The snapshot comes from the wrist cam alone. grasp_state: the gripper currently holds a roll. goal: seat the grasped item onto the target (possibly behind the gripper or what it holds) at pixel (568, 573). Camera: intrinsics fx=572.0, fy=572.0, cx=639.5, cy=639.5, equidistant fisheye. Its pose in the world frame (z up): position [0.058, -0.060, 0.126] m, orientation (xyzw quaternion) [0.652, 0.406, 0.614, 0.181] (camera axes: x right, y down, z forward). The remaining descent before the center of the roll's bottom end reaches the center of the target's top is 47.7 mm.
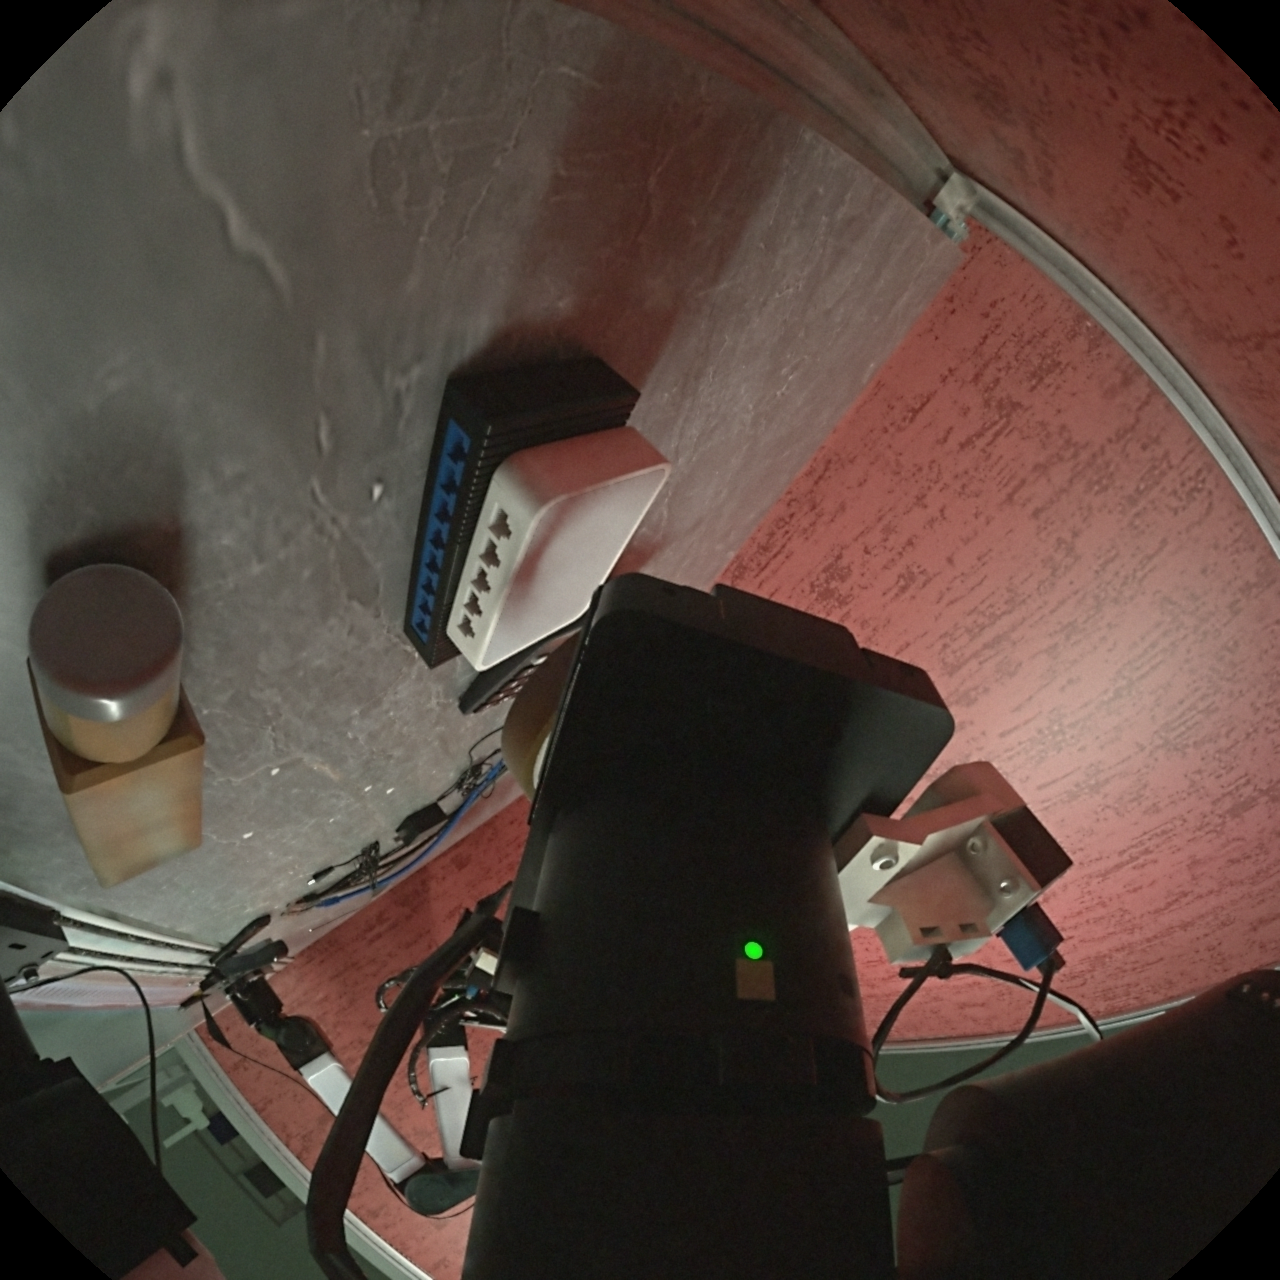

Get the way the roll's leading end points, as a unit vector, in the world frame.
[0.37, 0.07, -0.93]
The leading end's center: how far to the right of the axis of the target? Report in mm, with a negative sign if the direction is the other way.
-19.1
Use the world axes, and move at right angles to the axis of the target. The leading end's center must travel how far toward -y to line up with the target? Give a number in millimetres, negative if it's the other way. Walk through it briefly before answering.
Move to the right ≈ 19.1 mm, along [-0.21, 0.98, 0.00]
Move further from the camera ≈ 0.3 mm, along [0.98, 0.21, 0.00]
y: 19.1 × 0.98 + 0.3 × 0.21 = 18.8 mm
Final answer: -18.8
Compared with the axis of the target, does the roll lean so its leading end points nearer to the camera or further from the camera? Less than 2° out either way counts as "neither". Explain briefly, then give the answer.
If it were straight, the roll would be seen about 82° from end-on
It's seen about 60° from end-on
Its tail end leans 82 - 60 = 22° nearer to the camera, so its leading end points further from the camera
Final answer: further
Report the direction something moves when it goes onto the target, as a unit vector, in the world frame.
[0.00, 0.00, -1.00]
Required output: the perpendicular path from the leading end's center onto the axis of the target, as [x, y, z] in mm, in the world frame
[-3.7, 18.7, 0.0]
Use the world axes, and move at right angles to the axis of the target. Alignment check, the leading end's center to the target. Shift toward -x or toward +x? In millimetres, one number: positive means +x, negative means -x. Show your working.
Move to the right ≈ 19.1 mm, along [-0.21, 0.98, 0.00]
Move further from the camera ≈ 0.3 mm, along [0.98, 0.21, 0.00]
x: 19.1 × -0.21 + 0.3 × 0.98 = -3.7 mm
Final answer: -3.7
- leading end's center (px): (610, 698)
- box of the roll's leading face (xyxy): [500, 597, 705, 782]
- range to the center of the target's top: 22.3 cm
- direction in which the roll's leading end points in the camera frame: [-0.59, -0.61, 0.53]
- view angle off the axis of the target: 70°
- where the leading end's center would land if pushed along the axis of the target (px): (531, 605)
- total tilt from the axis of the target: 22°
